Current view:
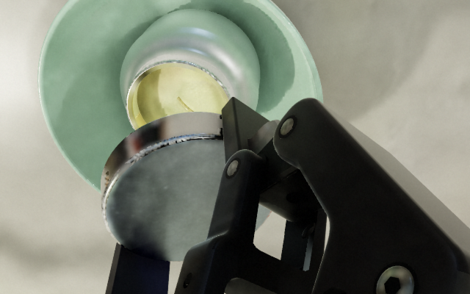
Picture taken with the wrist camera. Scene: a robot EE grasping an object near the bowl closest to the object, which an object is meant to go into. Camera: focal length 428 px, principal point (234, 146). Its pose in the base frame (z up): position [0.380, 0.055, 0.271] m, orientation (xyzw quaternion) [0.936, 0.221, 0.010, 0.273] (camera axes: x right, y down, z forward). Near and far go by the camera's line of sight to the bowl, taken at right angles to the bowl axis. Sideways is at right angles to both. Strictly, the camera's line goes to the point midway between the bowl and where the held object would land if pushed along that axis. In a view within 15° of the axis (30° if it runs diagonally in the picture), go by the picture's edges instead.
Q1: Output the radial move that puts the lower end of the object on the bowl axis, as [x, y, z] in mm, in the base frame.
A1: [-14.3, -16.2, 0.0]
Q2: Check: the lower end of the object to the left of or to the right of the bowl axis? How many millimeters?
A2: right, 15.0 mm
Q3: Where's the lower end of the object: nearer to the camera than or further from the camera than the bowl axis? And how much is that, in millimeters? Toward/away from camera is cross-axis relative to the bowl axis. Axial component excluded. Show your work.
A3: Leading end at (188, 181), bowl at (177, 117)
Gap along the axis ≈ 67.9 mm
Pushed straight in, it lands at (214, 103)
Its miss has a component of 26.2 px nearer to the camera
Scale that way ≈ 1.69 px/mm
Offset = 26.2 / 1.69 = 15.5 mm
=> nearer, 15.5 mm
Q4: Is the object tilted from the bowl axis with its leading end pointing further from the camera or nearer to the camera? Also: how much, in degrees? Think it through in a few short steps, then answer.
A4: Leading end at (188, 181)
10 mm back along its center line: (193, 200)
If it were straight, that would be at (183, 197)
The difference has a component of 0.1 px further from the camera
At about 2.17 px/mm, that's 0.1 / 2.17 = 0.0 mm
Its back end leans asin(0.0 / 10) = 0° that way
=> 0°
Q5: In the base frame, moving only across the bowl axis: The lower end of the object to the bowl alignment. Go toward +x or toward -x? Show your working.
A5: Move to the right ≈ -15.0 mm, along [1.00, 0.05, 0.00]
Move further from the camera ≈ 15.5 mm, along [0.05, -1.00, 0.00]
x: -15.0 × 1.0 + 15.5 × 0.05 = -14.2 mm
=> -x
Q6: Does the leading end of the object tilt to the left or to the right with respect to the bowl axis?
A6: left
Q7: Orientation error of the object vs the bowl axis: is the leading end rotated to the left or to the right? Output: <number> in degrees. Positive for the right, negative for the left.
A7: -21
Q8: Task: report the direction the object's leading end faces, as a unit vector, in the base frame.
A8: [-0.36, -0.01, -0.93]
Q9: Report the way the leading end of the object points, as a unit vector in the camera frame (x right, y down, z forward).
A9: [-0.24, -0.62, 0.75]
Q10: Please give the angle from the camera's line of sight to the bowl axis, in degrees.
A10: 30°
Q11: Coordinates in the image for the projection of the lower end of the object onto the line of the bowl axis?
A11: (140, 196)
